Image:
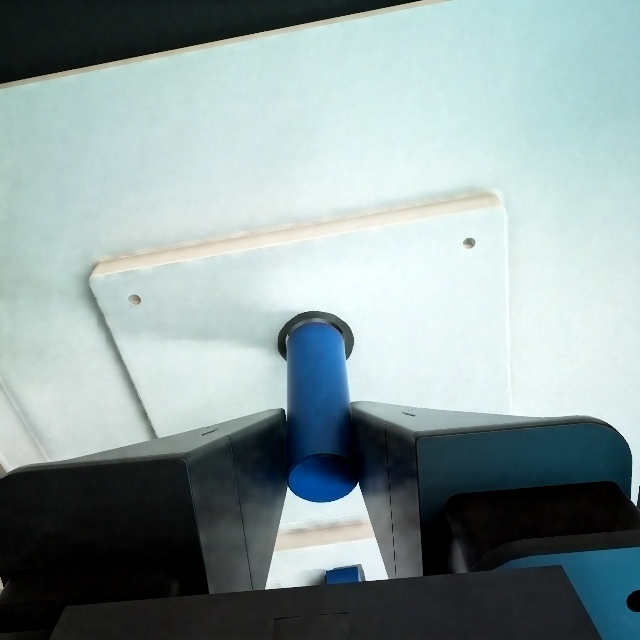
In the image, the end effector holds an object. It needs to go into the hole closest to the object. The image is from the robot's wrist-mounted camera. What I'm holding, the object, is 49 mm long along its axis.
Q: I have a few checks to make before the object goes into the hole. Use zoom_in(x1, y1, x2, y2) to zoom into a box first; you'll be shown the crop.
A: zoom_in(190, 320, 460, 590)
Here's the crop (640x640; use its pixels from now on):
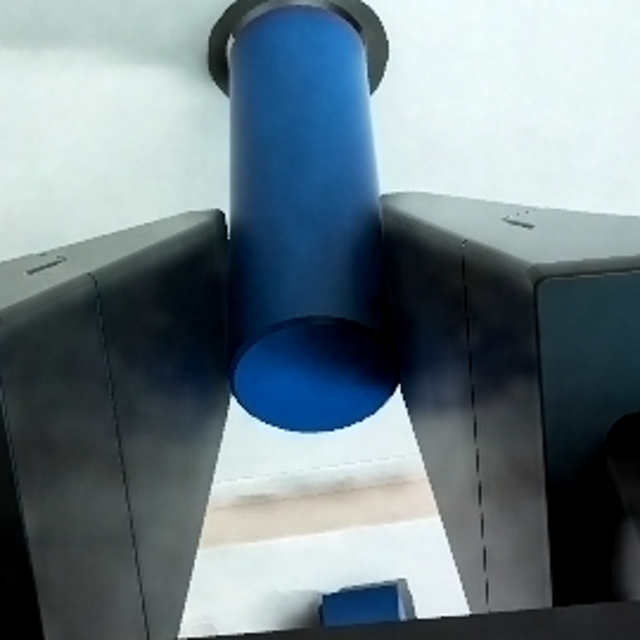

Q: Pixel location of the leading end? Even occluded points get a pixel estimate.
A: (297, 57)

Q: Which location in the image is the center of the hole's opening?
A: (297, 54)

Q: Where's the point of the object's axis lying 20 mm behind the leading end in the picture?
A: (302, 169)

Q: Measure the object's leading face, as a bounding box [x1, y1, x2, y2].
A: [229, 2, 364, 109]

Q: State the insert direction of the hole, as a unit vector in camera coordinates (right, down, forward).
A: [-0.03, -0.57, 0.82]

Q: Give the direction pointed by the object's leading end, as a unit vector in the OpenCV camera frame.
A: [-0.04, -0.58, 0.82]

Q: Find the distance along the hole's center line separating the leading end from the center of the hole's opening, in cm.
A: 0.30

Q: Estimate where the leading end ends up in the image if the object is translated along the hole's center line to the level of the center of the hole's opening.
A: (296, 42)

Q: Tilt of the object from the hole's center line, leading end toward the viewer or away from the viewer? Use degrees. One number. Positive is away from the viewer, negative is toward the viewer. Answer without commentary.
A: 0

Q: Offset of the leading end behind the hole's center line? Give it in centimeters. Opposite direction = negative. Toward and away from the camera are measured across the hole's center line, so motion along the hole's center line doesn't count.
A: -0.18

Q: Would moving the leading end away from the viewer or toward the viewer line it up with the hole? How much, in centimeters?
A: 0.18 cm away

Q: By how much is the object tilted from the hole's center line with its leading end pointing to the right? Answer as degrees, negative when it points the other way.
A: 0

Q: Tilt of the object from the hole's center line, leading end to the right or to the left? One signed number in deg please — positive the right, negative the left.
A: 0

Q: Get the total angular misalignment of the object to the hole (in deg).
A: 0
